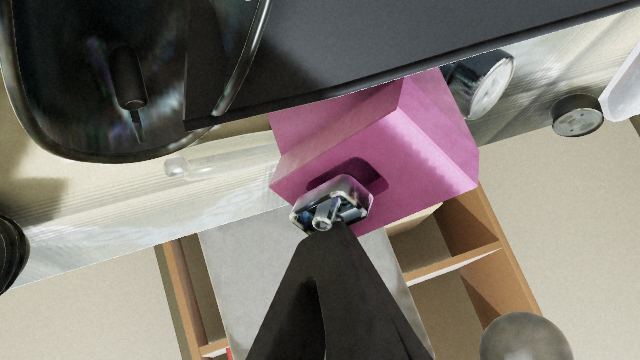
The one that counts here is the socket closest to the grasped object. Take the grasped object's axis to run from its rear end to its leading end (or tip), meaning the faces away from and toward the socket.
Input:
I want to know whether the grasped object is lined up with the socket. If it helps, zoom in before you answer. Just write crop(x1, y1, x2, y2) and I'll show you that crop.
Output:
crop(250, 80, 430, 260)
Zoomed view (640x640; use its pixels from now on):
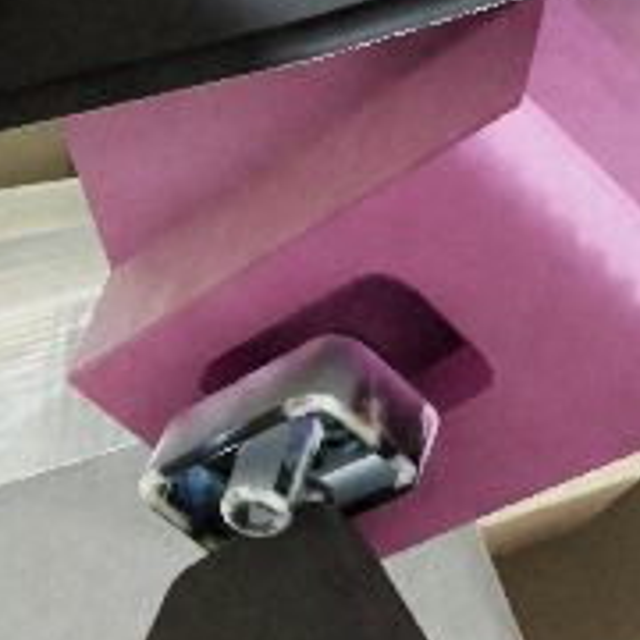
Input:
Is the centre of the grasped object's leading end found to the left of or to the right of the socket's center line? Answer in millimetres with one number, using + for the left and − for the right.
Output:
2.2
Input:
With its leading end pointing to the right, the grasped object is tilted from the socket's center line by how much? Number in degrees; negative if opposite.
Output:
-1
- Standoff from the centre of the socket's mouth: 1.9 mm
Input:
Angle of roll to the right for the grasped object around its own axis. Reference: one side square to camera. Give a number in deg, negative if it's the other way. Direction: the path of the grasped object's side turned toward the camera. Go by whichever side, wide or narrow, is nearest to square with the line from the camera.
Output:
35
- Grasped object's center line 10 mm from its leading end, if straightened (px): [264, 528]
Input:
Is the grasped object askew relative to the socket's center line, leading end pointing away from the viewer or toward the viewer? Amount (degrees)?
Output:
0°
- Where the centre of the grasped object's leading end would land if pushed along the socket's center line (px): [305, 393]
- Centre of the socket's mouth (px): [343, 379]
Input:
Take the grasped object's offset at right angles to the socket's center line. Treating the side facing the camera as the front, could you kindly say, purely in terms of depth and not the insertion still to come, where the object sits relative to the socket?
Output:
Behind it
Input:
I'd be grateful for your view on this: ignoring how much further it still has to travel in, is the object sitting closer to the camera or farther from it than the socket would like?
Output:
farther
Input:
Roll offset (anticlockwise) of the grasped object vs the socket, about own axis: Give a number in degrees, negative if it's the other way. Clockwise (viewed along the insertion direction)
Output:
-1
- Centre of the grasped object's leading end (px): [299, 414]
